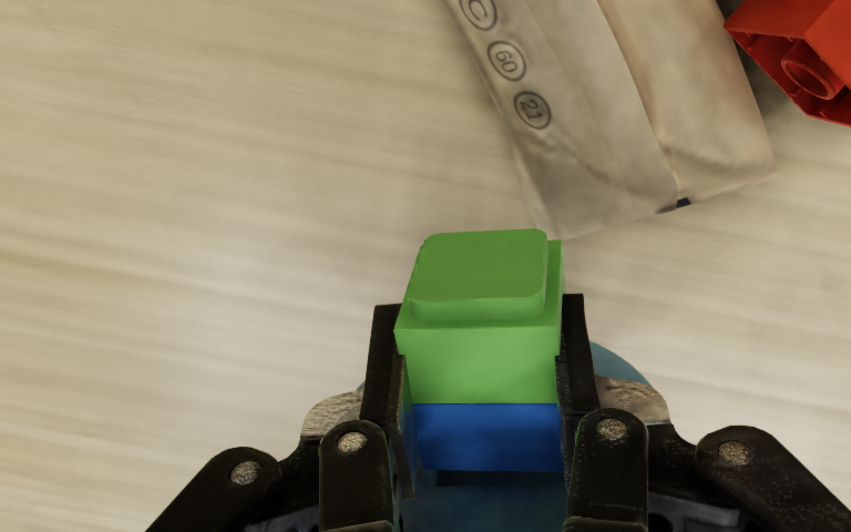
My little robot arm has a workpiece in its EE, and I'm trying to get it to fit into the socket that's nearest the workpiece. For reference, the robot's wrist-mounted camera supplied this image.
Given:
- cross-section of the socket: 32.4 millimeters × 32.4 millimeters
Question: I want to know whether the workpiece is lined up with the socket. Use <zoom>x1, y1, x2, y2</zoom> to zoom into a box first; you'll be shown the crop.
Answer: <zoom>280, 110, 690, 520</zoom>
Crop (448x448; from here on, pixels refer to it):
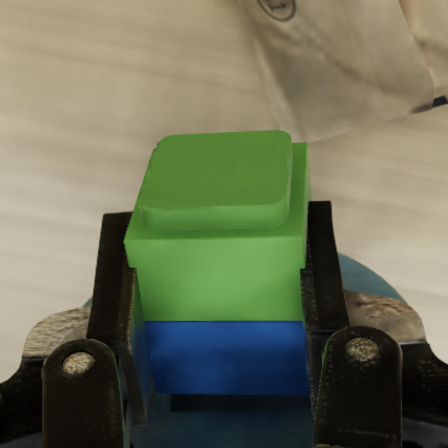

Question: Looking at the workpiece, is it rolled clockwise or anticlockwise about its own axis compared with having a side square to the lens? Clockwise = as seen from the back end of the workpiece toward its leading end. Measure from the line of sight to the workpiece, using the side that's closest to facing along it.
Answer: Clockwise

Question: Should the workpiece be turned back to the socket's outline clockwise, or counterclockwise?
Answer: counterclockwise

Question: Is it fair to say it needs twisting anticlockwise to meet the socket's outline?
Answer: Yes

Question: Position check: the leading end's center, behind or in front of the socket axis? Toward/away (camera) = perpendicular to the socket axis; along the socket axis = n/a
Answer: In front

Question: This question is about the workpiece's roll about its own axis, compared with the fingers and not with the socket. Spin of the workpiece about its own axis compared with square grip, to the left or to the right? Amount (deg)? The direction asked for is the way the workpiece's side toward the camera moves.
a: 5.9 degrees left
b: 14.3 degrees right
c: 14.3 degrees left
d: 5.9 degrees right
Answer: a

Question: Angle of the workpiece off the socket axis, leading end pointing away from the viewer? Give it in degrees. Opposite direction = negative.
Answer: -2.4

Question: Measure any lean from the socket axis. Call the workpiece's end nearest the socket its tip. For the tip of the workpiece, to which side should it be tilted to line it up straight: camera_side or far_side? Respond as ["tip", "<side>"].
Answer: ["tip", "far_side"]

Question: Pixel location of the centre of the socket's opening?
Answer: (234, 350)

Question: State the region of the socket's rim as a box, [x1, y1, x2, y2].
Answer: [154, 296, 315, 412]

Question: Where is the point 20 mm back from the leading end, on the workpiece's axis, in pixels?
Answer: (230, 264)

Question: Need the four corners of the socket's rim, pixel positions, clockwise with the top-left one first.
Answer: (166, 302), (306, 296), (315, 407), (154, 412)

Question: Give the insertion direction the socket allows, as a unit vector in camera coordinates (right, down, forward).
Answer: [0.14, 0.82, 0.56]

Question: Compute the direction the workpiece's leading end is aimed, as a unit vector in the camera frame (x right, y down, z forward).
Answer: [0.15, 0.84, 0.52]

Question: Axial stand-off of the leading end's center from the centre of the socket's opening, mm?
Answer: 4.9 mm

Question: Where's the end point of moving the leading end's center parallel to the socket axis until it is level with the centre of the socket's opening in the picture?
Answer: (243, 355)

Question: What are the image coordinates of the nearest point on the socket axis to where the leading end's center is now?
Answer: (232, 334)
